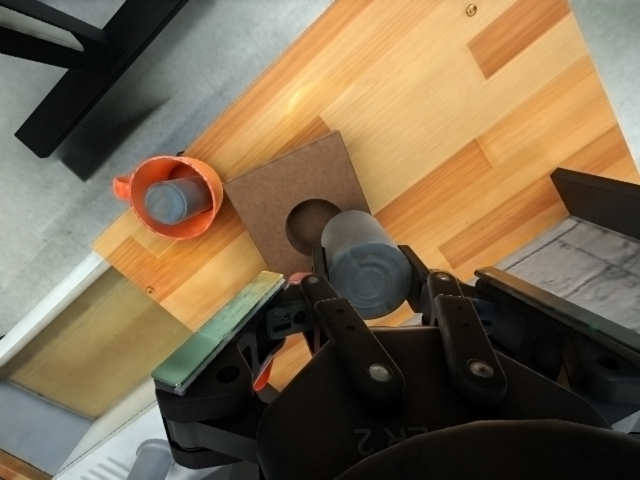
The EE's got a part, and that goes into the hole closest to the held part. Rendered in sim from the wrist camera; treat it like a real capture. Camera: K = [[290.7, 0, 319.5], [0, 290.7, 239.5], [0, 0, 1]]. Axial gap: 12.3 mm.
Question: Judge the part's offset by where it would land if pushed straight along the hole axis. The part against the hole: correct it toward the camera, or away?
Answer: toward the camera

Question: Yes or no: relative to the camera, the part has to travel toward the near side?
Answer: Yes

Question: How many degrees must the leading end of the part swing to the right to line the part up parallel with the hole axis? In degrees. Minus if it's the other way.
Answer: 1

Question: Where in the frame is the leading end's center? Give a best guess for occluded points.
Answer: [352, 240]

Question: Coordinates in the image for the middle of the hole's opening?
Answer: [316, 228]

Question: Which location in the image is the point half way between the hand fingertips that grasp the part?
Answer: [359, 259]

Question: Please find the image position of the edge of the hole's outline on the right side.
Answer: [346, 223]

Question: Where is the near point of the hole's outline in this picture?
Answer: [310, 199]

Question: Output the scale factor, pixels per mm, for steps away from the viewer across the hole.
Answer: 1.3

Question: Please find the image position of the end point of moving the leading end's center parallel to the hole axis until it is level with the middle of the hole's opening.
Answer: [350, 234]
